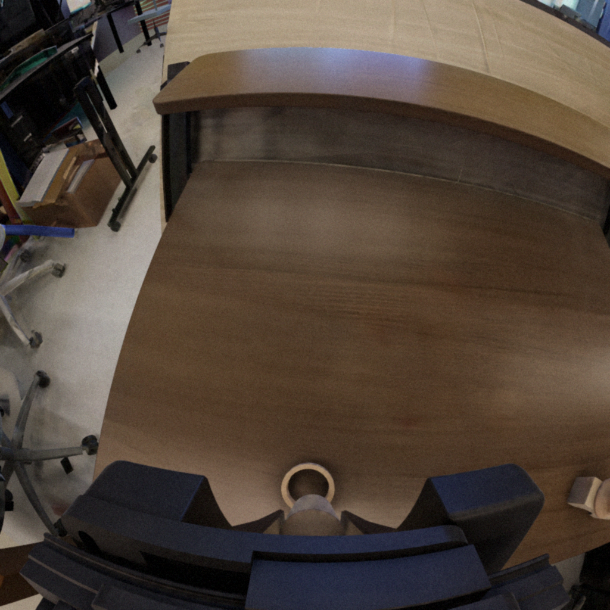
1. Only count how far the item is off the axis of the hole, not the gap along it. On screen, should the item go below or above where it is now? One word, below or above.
above
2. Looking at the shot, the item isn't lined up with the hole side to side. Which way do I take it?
Left
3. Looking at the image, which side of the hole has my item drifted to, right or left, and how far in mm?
Right, 4 mm
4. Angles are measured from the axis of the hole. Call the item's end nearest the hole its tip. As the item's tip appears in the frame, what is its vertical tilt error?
Tip tilted down
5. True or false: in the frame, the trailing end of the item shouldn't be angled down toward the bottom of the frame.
False
